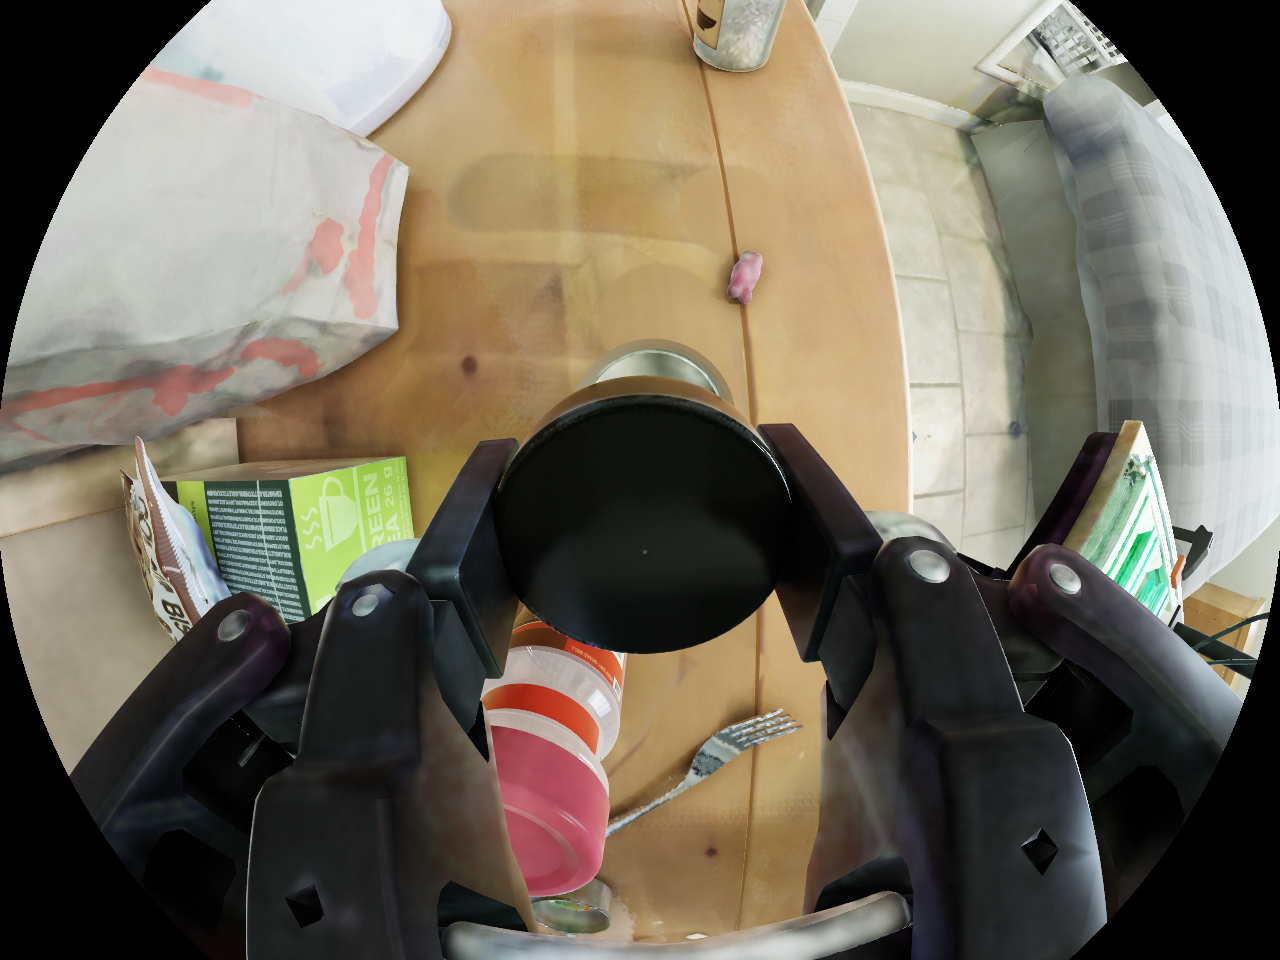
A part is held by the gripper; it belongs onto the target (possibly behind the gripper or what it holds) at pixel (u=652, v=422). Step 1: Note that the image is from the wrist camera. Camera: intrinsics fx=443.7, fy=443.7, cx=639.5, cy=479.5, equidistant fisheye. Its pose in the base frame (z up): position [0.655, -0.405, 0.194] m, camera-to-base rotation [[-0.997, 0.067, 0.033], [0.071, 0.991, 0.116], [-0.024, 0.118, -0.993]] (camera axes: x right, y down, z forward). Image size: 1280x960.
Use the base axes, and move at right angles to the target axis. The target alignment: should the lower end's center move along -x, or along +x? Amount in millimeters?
2.8 mm -x

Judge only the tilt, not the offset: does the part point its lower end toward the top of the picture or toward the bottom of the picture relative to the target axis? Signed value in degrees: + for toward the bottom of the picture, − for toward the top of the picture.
-19

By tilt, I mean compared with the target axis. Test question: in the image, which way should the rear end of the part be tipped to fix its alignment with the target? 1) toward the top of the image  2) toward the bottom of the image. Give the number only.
1

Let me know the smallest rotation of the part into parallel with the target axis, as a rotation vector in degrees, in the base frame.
[19, 1, 0]

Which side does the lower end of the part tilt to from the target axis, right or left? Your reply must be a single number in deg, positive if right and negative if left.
-2

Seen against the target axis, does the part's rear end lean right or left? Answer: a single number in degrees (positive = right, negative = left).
+2

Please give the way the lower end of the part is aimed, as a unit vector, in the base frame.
[0.01, -0.32, -0.95]

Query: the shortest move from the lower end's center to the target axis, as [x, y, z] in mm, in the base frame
[-2.8, -14.7, 0.0]

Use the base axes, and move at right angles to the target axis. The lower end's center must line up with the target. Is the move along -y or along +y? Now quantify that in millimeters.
14.7 mm -y

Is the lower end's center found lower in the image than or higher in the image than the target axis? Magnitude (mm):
14.9 mm lower

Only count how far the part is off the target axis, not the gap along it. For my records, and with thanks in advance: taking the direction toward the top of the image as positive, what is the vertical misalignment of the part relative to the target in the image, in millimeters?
-14.9 mm

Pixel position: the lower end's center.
[643, 508]

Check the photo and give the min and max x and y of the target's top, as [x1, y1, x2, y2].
[583, 353, 721, 491]

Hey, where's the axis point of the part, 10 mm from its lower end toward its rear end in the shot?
[644, 542]

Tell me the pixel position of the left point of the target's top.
[582, 422]

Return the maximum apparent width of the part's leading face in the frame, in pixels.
265

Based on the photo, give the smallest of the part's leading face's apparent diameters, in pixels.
233

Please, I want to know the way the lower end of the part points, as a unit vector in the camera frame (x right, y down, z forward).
[-0.01, -0.43, 0.90]

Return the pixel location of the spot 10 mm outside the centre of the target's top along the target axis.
[653, 421]

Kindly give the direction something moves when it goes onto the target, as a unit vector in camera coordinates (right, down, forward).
[0.02, -0.12, 0.99]

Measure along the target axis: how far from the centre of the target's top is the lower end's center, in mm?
Unclear from nearly end-on: roughly 43 to 56 mm. A side view would help.

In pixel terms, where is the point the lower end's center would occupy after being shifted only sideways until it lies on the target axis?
[654, 418]

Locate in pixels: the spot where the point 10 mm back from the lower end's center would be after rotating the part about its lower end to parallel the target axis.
[642, 521]

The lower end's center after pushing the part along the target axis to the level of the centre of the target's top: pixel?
[646, 477]
